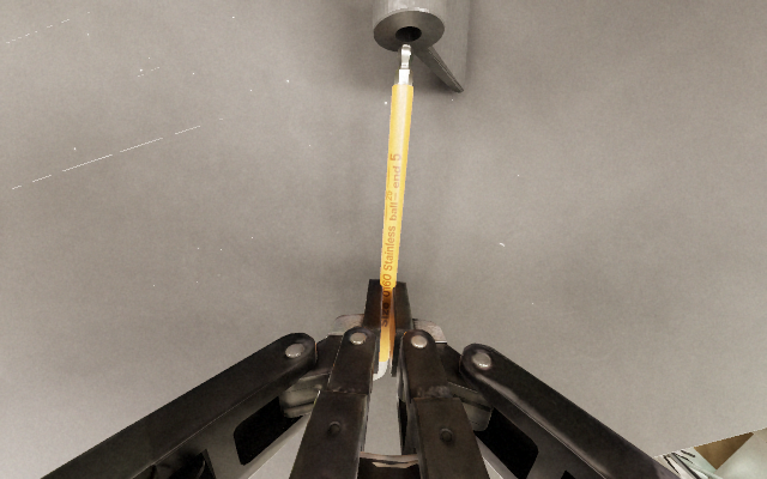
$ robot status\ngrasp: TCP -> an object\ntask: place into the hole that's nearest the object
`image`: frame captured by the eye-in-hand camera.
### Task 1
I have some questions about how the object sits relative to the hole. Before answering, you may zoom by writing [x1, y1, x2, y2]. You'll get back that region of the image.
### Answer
[350, 0, 500, 150]
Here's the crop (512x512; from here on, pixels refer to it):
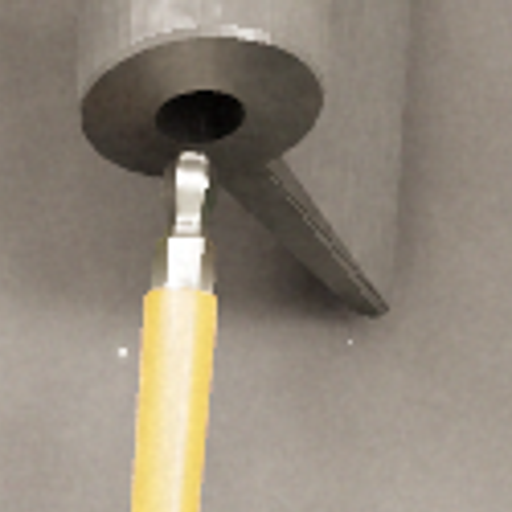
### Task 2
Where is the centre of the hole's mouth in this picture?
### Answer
[199, 118]
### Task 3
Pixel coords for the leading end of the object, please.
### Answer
[192, 159]
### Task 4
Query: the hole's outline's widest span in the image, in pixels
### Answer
91
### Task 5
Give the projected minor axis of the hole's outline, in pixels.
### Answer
52
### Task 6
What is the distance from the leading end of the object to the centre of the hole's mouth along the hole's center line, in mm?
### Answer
2.5
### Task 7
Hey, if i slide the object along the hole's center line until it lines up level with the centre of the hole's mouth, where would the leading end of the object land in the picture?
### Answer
[192, 130]
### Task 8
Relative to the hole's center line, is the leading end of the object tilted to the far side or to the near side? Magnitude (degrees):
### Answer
6.7° to the near side
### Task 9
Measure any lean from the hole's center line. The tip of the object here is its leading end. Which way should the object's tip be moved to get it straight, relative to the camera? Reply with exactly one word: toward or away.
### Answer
away
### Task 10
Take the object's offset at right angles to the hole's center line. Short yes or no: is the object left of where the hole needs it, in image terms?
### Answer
Yes
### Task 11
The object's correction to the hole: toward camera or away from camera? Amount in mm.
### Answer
Toward camera, 2.0 mm.
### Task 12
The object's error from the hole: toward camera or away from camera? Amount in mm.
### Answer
Away from camera, 2.0 mm.
